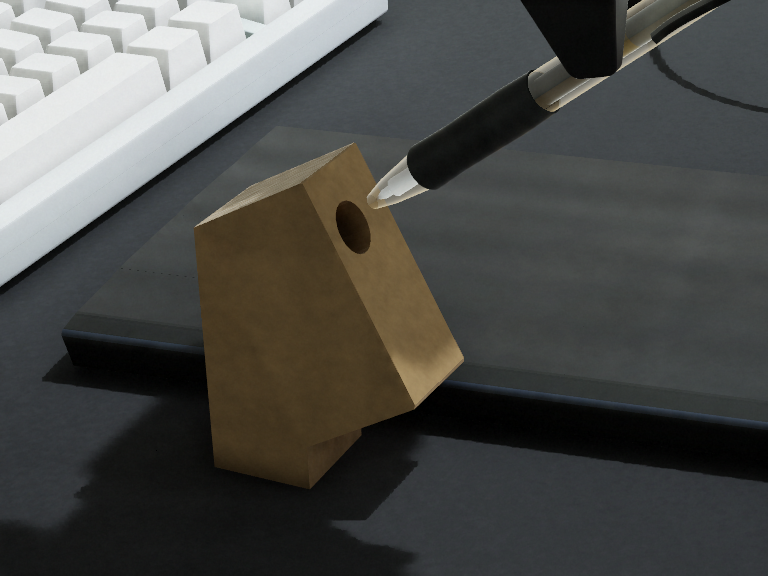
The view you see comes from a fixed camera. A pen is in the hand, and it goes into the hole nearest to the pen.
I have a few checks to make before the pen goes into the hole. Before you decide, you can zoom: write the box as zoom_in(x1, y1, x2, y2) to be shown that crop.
zoom_in(300, 60, 570, 330)
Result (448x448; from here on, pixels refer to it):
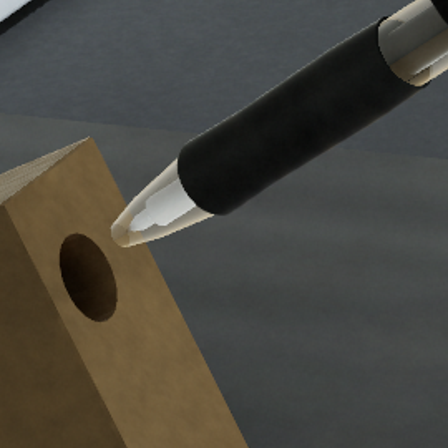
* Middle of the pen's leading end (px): [119, 235]
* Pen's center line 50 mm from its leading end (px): [376, 69]
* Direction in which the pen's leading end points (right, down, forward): [-0.68, 0.42, 0.60]
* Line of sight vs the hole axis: 58°

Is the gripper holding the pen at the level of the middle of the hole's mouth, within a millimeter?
No
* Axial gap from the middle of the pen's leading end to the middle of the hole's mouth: 5 mm
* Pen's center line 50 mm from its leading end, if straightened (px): [418, 115]

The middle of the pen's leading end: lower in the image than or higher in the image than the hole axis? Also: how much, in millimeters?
Higher, 4 mm

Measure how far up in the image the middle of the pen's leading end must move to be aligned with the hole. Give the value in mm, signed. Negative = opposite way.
-4

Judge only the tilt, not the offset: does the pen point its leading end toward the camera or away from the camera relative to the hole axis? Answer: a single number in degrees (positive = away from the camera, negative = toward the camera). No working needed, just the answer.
+5

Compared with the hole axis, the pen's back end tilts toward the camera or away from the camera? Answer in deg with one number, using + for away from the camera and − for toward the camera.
-5

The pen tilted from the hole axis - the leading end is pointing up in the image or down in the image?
Down

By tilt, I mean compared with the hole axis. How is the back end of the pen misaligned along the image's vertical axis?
Tilted up

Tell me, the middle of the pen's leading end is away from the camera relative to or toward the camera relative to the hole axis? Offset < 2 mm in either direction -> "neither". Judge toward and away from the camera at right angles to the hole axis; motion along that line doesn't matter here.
Away

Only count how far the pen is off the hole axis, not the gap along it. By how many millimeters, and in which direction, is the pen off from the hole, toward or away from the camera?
3 mm away from the camera
